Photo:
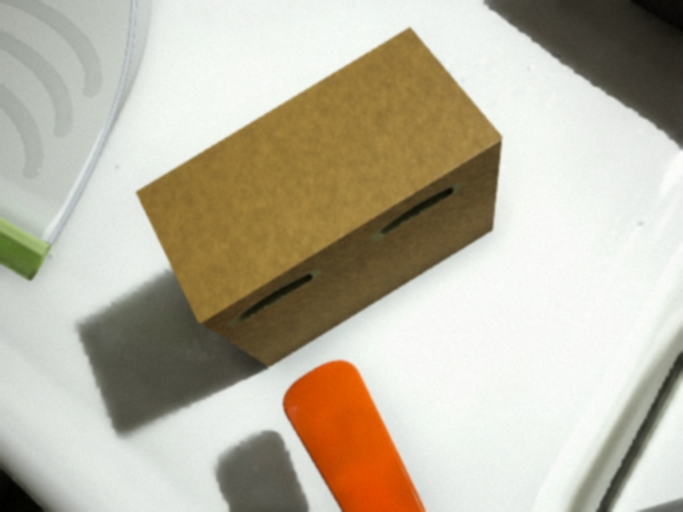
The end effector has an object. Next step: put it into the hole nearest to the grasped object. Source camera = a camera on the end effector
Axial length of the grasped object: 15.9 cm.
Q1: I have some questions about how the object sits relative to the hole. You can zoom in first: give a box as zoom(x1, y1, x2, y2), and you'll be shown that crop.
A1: zoom(110, 180, 440, 510)
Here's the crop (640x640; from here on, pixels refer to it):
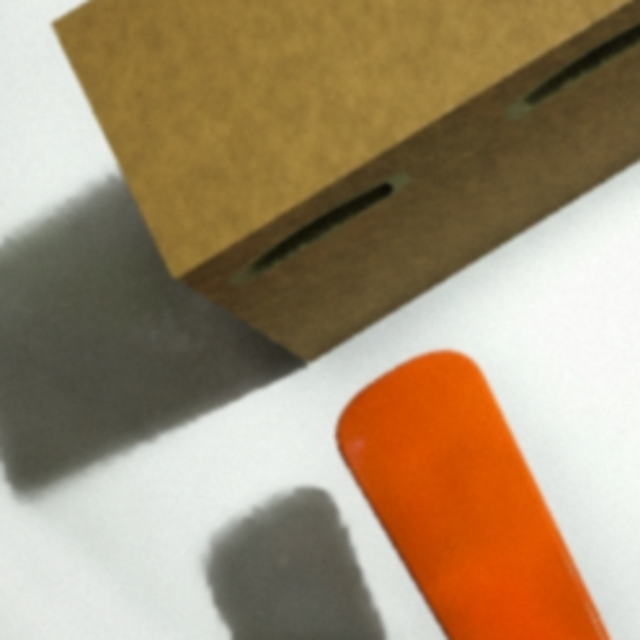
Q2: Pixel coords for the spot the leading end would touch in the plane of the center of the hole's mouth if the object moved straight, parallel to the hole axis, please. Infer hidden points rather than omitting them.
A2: [326, 255]
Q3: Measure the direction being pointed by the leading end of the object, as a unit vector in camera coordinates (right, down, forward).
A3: [-0.47, -0.79, 0.39]
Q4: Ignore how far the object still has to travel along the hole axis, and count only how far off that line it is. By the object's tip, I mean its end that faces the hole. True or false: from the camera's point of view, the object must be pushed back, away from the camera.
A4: False
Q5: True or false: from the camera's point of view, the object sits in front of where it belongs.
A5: False
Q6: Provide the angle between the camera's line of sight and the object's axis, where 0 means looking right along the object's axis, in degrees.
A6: 75
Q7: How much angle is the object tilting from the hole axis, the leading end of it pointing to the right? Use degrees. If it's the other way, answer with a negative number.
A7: +1
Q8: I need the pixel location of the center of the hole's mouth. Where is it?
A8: [318, 228]
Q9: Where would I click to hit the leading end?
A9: [389, 371]
